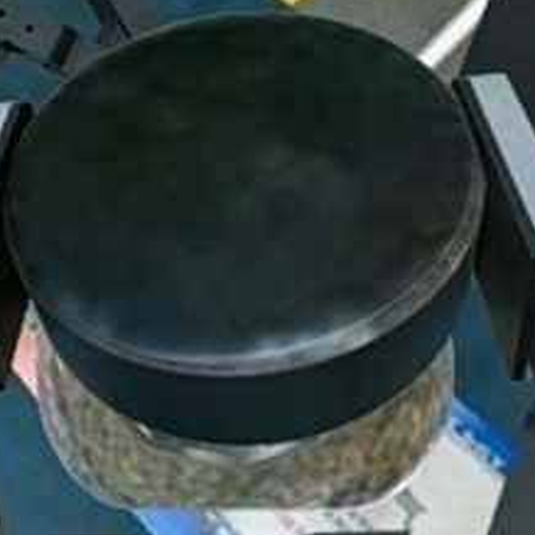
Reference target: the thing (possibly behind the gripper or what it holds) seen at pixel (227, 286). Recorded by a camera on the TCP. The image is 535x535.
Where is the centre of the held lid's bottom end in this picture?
(249, 241)

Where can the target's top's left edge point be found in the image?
(63, 289)

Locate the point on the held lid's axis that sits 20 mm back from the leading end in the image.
(236, 151)

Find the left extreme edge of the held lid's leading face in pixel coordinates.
(41, 251)

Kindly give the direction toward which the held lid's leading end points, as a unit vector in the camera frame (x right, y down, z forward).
[0.11, 0.73, 0.67]

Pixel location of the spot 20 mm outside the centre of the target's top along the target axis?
(220, 253)

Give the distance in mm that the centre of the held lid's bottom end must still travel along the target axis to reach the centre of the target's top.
Hard to tell from nearly end-on: about 14 to 30 mm. A side view would help.

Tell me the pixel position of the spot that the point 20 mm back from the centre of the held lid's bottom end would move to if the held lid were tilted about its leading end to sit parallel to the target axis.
(243, 196)

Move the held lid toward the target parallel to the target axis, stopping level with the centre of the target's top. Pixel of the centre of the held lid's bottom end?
(253, 278)

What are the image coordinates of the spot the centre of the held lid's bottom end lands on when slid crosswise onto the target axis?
(219, 250)

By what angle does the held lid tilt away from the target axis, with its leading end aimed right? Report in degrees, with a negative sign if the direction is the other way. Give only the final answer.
3

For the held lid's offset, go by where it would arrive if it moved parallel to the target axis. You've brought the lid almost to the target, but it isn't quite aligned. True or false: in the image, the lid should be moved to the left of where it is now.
True

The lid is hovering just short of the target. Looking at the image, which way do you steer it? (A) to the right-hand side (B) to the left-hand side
B

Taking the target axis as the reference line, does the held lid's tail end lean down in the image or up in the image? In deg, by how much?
up, 21°

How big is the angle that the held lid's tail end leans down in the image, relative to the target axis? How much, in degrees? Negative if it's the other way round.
-21

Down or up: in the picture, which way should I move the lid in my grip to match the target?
down

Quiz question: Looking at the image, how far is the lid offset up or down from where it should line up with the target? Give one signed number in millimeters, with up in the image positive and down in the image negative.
+1.3 mm
